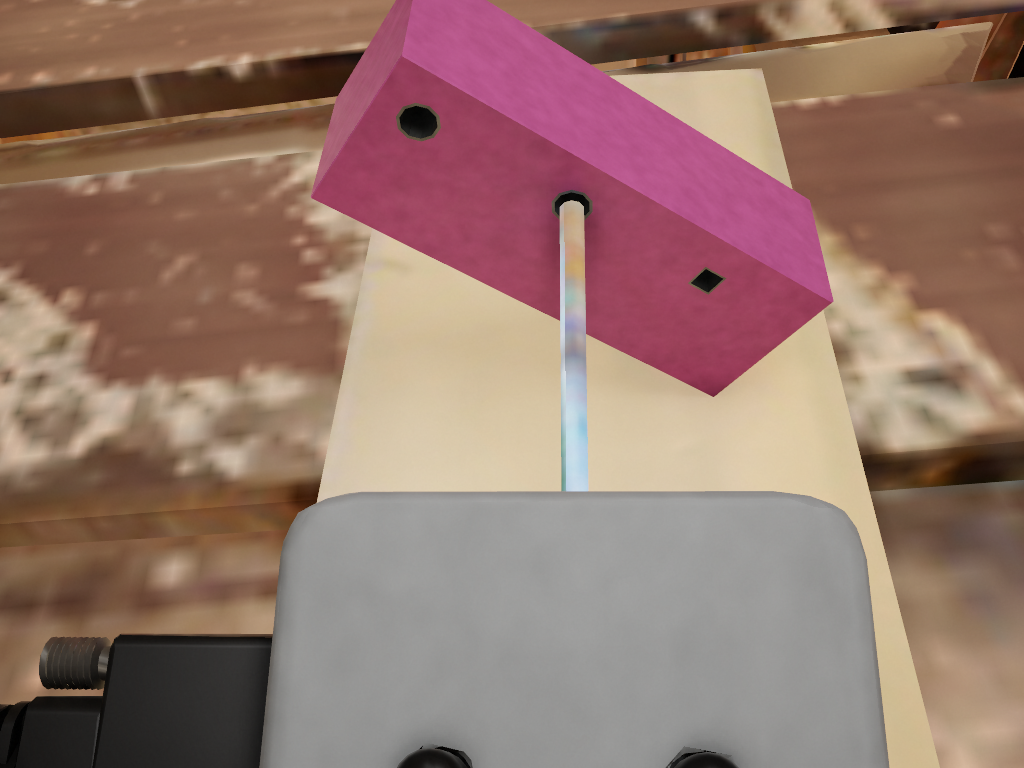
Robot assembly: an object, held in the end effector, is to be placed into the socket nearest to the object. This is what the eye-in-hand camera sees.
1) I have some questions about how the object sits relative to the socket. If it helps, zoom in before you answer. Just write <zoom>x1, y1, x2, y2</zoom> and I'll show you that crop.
<zoom>490, 150, 650, 310</zoom>
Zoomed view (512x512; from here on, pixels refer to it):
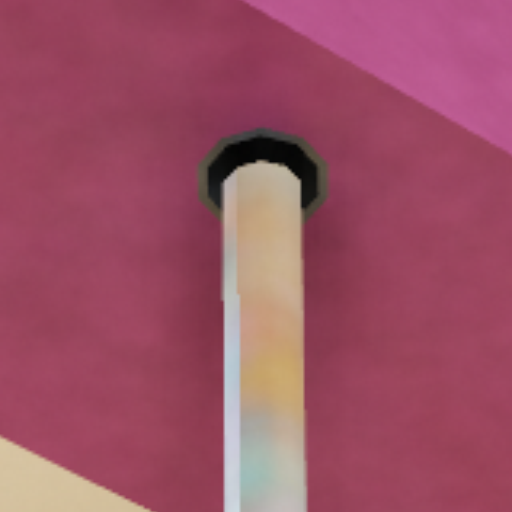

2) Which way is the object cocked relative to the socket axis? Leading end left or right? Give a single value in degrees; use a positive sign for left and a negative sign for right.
0.4

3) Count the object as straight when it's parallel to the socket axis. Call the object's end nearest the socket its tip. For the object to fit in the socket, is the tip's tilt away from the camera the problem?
No

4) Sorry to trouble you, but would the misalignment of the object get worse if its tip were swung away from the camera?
No

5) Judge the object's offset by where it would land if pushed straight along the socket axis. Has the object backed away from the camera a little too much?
No

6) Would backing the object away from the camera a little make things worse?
No
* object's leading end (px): (261, 176)
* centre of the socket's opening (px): (262, 181)
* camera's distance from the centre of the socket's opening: 27.8 cm
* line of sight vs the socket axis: 38.9°
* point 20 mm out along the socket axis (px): (262, 345)
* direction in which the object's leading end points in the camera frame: [0.03, -0.81, 0.58]
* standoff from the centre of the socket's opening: 1 mm
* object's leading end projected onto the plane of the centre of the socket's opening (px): (261, 166)
